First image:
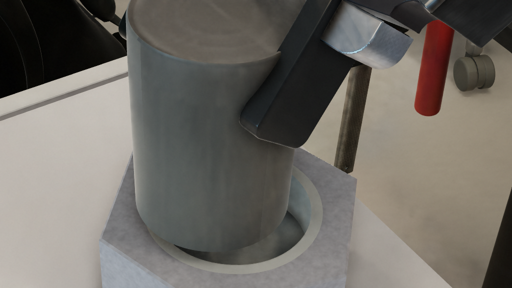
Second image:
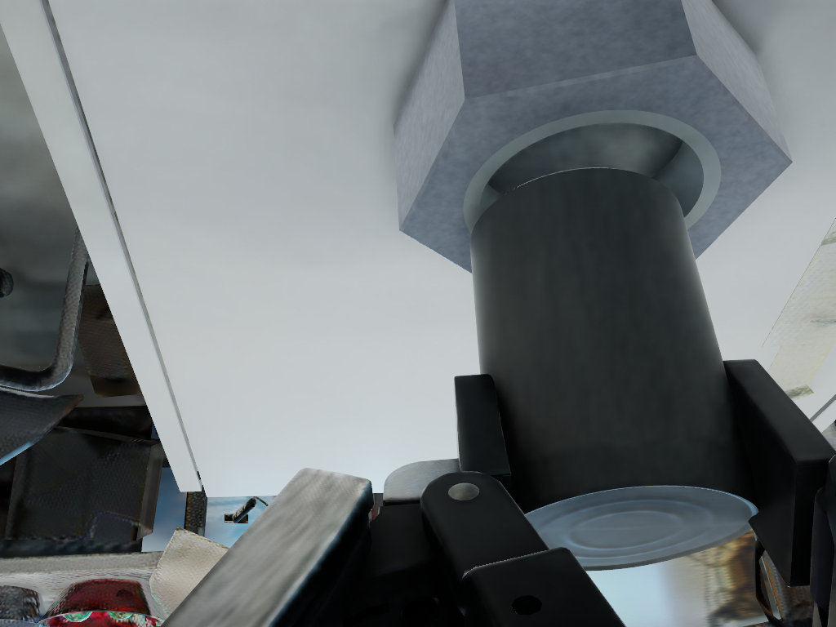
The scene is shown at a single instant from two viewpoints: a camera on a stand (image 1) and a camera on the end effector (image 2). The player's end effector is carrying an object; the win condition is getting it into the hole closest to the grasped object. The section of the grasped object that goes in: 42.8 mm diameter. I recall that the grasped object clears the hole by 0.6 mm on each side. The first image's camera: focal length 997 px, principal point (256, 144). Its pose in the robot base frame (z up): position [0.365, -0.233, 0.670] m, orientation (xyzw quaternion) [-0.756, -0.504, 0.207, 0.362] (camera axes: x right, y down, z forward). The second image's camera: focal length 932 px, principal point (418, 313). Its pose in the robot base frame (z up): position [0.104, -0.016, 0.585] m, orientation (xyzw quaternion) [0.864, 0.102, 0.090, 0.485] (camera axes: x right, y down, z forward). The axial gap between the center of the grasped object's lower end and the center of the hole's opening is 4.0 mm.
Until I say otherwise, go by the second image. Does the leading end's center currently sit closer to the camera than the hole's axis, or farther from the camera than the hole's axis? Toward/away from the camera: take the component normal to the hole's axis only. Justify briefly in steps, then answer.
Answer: The second image: leading end at (574, 233), hole at (590, 199)
The first image: leading end at (212, 198), hole at (233, 206)
Let g be the gap along the axis, d the offset away from the second image's camera, and s the offset to the right in the second image
s ≈ -4.2 mm
In the second image it looks 5.9 mm out along the axis: 0.8 g + 0.59 d + 0.01 s = 5.9
In the first image it looks 1.9 mm out along the axis: 0.71 g - 0.57 d - 0.4 s = 1.9
Solving: g = 4.0 mm, d = 4.6 mm
Answer: Farther
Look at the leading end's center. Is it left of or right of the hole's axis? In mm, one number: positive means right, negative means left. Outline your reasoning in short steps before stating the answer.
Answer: Leading end at (574, 233), hole at (590, 199)
Gap along the axis ≈ 4.0 mm
Pushed straight in, it lands at (571, 217)
Its miss has a component of 21.4 px left
Scale that way ≈ 5.06 px/mm
Offset = 21.4 / 5.06 = 4.2 mm
Answer: -4.2
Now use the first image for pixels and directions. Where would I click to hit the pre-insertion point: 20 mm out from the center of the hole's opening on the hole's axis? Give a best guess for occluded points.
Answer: (236, 153)
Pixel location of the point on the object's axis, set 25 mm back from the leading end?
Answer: (214, 130)
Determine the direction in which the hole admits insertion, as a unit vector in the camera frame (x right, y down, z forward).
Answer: [-0.05, 0.76, 0.65]
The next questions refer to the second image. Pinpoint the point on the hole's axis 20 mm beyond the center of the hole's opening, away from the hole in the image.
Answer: (606, 284)
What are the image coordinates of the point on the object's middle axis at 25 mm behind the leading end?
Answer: (593, 340)
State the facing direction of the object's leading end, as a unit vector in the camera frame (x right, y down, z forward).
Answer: [-0.05, -0.85, 0.52]
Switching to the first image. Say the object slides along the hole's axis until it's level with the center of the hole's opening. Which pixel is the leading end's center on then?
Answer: (211, 209)
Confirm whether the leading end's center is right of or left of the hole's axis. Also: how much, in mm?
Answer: 6.1 mm left
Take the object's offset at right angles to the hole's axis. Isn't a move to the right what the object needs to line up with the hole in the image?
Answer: Yes
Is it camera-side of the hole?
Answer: Yes.
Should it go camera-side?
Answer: No.
